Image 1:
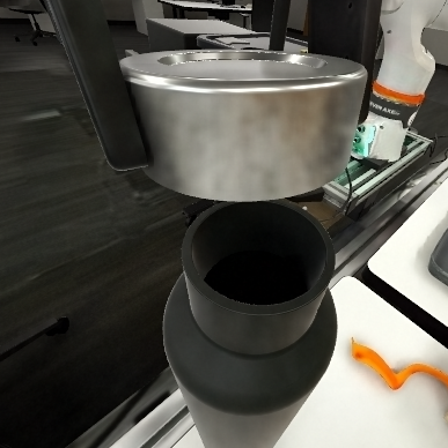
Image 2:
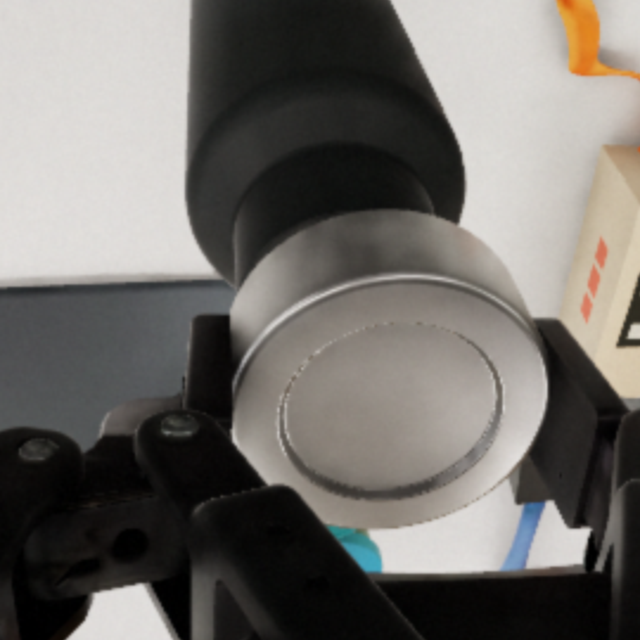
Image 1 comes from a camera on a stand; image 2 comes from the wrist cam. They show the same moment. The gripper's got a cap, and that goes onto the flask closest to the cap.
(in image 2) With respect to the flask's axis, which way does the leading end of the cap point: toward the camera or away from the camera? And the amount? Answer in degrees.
7 degrees away
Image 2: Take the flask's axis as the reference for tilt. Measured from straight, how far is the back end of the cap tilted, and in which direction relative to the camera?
7°, toward the camera
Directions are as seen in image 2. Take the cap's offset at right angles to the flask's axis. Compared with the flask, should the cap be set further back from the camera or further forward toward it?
Further back
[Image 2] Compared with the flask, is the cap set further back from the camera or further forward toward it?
Further forward
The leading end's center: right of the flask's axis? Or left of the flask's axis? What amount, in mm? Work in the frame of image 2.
3.9 mm right
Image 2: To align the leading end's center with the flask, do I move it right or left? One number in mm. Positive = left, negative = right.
+3.9
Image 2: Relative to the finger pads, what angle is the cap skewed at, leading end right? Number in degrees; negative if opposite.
0
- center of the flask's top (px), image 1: [260, 242]
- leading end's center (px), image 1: [247, 147]
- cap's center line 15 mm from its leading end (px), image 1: [245, 90]
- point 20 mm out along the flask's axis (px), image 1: [266, 193]
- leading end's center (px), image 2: [375, 343]
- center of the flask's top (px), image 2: [348, 304]
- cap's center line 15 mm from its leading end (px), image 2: [386, 393]
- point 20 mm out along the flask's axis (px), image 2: [360, 367]
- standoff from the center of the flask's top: 27.2 mm
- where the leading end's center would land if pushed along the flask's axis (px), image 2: [356, 256]
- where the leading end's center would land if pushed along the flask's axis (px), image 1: [244, 216]
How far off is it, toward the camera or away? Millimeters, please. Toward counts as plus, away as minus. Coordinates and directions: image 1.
-11.6 mm
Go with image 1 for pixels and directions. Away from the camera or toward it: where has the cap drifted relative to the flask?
Away from it
